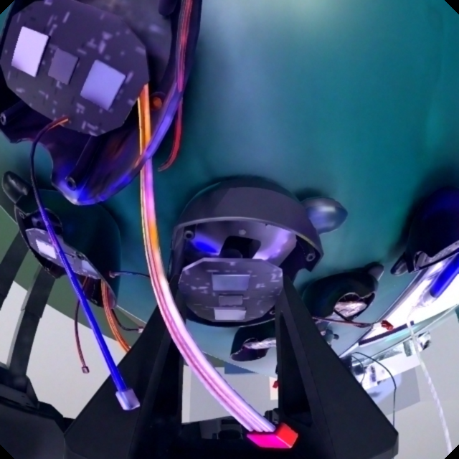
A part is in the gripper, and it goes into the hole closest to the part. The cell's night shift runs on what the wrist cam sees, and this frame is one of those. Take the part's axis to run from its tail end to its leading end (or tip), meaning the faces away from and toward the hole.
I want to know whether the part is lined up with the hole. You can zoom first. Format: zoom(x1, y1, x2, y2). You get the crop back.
zoom(160, 170, 330, 340)
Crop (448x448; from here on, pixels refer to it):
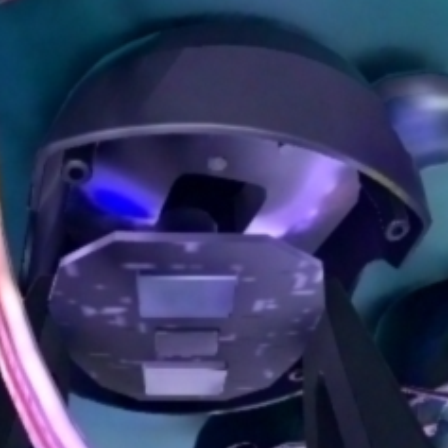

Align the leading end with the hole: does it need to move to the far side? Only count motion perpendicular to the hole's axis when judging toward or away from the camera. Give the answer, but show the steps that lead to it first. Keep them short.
Leading end at (185, 222), hole at (211, 207)
Gap along the axis ≈ 13.0 mm
Pushed straight in, it lands at (184, 170)
Its miss has a component of 38.3 px to the near side
Scale that way ≈ 2.96 px/mm
Offset = 38.3 / 2.96 = 12.9 mm
Answer: yes

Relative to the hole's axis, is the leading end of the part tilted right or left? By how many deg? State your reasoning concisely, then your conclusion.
Leading end at (185, 222)
20 mm back along its center line: (186, 319)
If it were straight, that would be at (185, 318)
The difference has a component of 0.3 px right
At about 5.92 px/mm, that's 0.3 / 5.92 = 0.1 mm
Its tail end leans asin(0.1 / 20) = 0° that way
Answer: 0°

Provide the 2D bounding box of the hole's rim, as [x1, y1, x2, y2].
[153, 169, 274, 240]

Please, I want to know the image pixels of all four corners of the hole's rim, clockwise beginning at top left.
(179, 169), (274, 187), (239, 240), (153, 226)

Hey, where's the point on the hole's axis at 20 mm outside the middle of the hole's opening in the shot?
(214, 287)

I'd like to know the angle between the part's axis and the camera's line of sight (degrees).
55°

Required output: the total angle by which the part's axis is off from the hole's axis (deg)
1°
